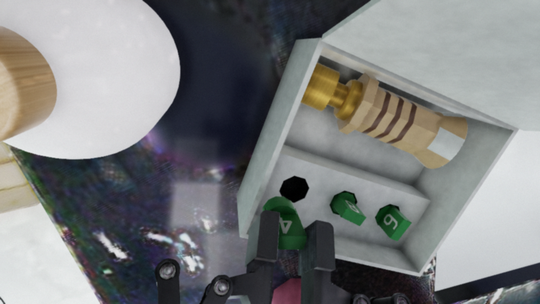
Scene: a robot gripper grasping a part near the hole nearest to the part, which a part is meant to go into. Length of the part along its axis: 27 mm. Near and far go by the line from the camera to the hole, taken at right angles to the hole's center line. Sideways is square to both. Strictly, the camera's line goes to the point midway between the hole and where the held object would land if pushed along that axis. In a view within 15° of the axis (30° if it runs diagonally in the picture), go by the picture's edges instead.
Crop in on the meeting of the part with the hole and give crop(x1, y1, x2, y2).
crop(210, 130, 350, 270)
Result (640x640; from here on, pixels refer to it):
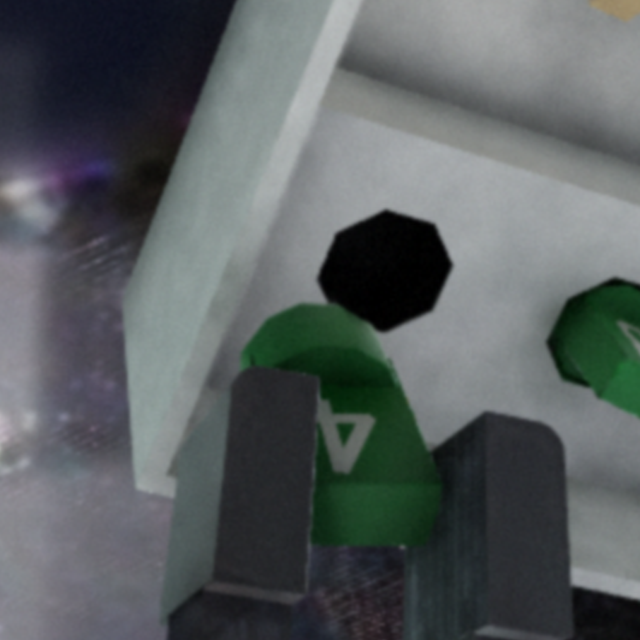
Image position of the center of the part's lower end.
x=309, y=359
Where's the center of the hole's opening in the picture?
x=386, y=272
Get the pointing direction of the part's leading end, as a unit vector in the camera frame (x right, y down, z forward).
[-0.13, -0.33, 0.93]
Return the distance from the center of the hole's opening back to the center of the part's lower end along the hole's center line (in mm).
31.6 mm
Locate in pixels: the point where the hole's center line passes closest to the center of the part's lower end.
x=448, y=405
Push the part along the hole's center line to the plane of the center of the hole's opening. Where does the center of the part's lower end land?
x=268, y=230
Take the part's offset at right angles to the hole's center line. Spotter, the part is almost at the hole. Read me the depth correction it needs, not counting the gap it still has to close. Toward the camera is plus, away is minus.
-12.7 mm
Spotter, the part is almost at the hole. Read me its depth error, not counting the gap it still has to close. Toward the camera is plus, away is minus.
+12.7 mm
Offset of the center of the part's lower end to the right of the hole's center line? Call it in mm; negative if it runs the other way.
-12.7
